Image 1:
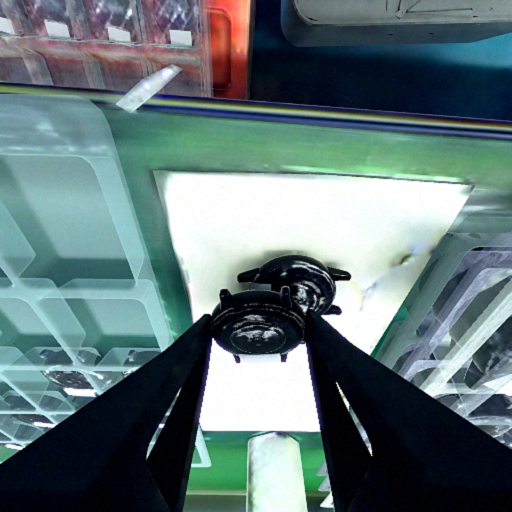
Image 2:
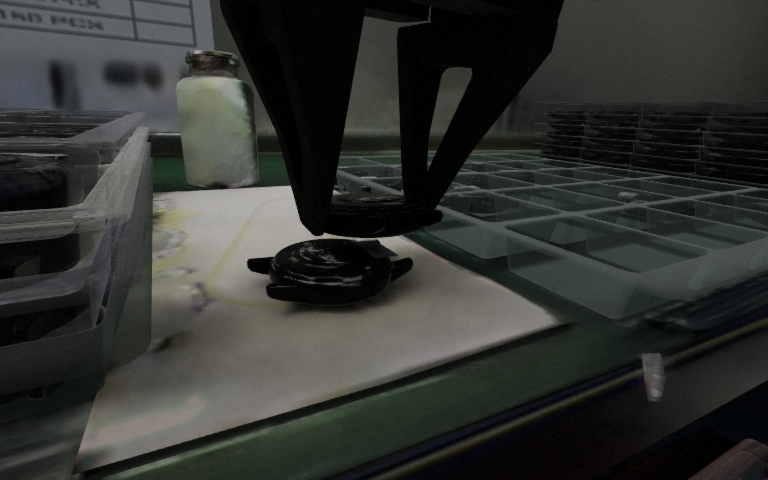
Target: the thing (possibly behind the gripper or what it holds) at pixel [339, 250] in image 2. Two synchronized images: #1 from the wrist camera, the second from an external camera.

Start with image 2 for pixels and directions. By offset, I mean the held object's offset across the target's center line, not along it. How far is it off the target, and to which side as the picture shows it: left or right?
11 mm to the right
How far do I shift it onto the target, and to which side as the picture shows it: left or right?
11 mm to the left
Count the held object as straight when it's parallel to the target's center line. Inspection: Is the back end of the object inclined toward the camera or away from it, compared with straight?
The back end is inclined 5° away from the camera.
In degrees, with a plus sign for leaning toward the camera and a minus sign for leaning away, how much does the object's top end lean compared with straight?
-5°
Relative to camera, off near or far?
Far
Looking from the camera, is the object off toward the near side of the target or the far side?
Far side
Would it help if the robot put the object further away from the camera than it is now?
No
